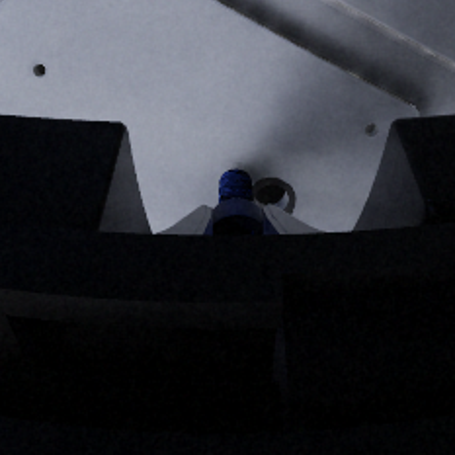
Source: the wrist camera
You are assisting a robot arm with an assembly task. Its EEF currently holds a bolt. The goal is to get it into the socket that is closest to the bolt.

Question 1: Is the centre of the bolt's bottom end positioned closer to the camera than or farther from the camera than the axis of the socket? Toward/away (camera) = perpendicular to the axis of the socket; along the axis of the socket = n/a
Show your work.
Leading end at [235, 181], socket at [271, 200]
Gap along the axis ≈ 1.2 mm
Pushed straight in, it lands at [235, 180]
Its miss has a component of 25.2 px closer to the camera
Scale that way ≈ 3.58 px/mm
Offset = 25.2 / 3.58 = 7.0 mm
=> closer
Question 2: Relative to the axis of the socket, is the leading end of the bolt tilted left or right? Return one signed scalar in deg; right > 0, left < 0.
2
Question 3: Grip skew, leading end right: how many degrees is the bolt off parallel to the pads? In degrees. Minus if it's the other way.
0
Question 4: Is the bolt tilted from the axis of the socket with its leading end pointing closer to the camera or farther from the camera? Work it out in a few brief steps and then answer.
If it were straight, the bolt would be seen about 16° from end-on
It's seen about 28° from end-on
Its rear end leans 28 - 16 = 12° farther from the camera, so its leading end points closer to the camera
=> closer
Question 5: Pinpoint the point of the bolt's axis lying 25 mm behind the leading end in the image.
[237, 231]
